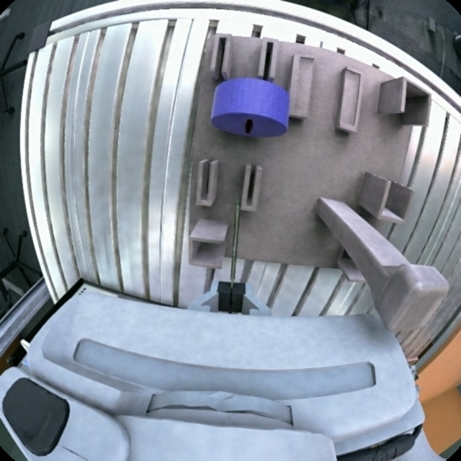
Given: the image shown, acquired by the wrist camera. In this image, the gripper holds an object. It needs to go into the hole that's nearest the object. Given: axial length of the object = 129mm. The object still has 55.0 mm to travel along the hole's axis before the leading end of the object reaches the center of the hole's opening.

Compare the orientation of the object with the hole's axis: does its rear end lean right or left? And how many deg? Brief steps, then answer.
Leading end at [238, 205]
50 mm back along its center line: [233, 268]
If it were straight, that would be at [228, 273]
The difference has a component of 3.8 px right
At about 1.33 px/mm, that's 3.8 / 1.33 = 2.9 mm
Its rear end leans asin(2.9 / 50) = 3° that way, so its leading end points left
Final answer: Right, 3°

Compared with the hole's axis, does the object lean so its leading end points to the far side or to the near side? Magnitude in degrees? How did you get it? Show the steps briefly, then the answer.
If it were straight, the object would be seen about 94° from end-on
It's seen about 104° from end-on
Its rear end leans 104 - 94 = 10° to the far side, so its leading end points to the near side
Final answer: Near side, 10°

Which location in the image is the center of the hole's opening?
[248, 126]

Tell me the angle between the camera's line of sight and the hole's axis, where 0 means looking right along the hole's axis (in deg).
73°

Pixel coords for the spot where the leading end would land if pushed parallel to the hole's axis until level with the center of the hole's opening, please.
[247, 127]
